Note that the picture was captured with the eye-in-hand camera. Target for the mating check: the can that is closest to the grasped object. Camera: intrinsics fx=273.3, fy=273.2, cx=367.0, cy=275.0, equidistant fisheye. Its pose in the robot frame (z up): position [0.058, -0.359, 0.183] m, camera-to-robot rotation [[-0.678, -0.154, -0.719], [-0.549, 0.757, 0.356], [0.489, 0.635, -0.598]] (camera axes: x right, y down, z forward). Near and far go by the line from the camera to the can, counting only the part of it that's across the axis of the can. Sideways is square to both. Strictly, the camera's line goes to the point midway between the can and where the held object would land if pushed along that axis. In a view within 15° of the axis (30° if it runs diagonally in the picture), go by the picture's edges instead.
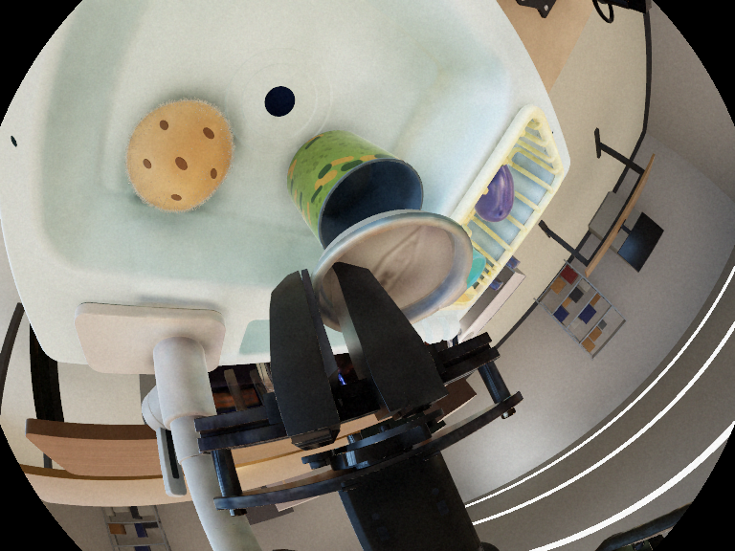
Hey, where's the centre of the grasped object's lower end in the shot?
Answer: (389, 271)
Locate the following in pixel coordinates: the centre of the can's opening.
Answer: (375, 215)
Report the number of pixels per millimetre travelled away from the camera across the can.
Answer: 1.4
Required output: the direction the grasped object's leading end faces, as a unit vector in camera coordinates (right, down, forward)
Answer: [-0.27, -0.72, 0.63]
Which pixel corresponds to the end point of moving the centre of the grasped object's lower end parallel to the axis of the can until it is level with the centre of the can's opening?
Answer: (345, 220)
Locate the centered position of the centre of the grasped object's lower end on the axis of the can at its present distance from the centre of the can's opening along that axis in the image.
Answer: (422, 262)
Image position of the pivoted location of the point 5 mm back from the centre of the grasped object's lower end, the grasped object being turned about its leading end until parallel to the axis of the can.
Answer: (397, 279)
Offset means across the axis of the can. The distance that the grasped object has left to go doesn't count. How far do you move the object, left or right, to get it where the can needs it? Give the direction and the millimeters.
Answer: 12 mm right
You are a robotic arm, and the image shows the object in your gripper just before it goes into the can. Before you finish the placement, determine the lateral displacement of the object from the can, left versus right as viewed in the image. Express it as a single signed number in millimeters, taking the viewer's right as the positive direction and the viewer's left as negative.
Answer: -12 mm
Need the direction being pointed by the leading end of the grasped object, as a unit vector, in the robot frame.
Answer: [-0.16, -0.18, -0.97]
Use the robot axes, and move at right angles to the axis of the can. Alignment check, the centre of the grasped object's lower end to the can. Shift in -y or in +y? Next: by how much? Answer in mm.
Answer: -y, 8 mm
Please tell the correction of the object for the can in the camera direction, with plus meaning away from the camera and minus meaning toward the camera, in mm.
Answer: +12 mm
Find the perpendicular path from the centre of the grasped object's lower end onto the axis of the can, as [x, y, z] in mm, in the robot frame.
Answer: [-15.1, -8.2, 0.0]
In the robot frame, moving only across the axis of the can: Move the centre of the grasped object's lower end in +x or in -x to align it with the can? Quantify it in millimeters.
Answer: -x, 15 mm
